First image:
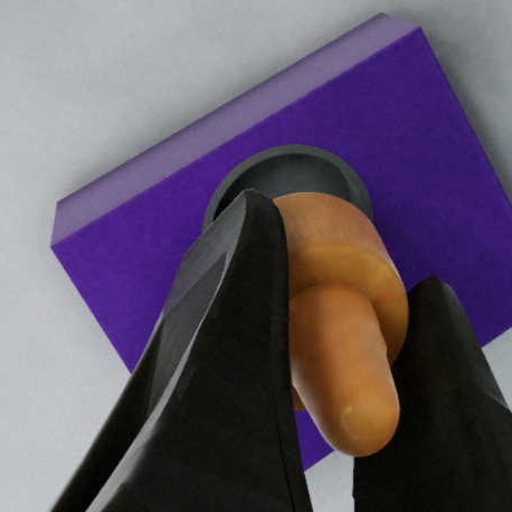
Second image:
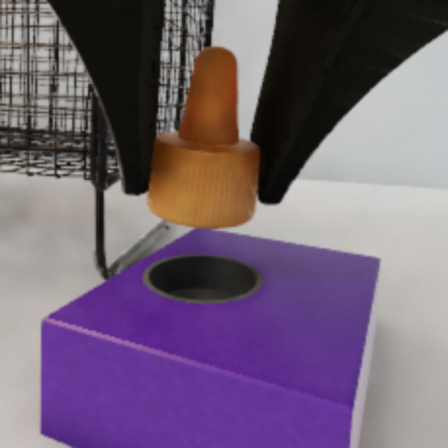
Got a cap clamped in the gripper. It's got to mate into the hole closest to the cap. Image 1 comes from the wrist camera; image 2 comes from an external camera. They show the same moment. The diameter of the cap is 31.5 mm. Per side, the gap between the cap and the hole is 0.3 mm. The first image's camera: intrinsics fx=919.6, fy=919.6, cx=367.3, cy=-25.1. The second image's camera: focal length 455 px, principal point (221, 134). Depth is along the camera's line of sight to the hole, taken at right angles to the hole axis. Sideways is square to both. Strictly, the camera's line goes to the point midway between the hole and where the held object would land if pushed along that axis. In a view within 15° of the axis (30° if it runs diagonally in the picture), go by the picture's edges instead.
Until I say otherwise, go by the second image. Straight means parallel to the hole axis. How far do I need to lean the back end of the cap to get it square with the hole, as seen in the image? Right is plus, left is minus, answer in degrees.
-4°
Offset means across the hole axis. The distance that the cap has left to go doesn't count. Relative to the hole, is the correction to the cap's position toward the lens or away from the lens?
Away from the lens
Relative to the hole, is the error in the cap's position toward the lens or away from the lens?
Toward the lens
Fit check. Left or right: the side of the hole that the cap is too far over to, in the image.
Left
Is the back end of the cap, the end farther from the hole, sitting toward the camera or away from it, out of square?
Toward the camera
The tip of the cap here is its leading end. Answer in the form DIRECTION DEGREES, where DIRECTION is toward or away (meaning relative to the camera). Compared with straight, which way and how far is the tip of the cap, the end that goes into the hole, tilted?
away 5
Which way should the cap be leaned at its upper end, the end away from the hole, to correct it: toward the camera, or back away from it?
Back away from it
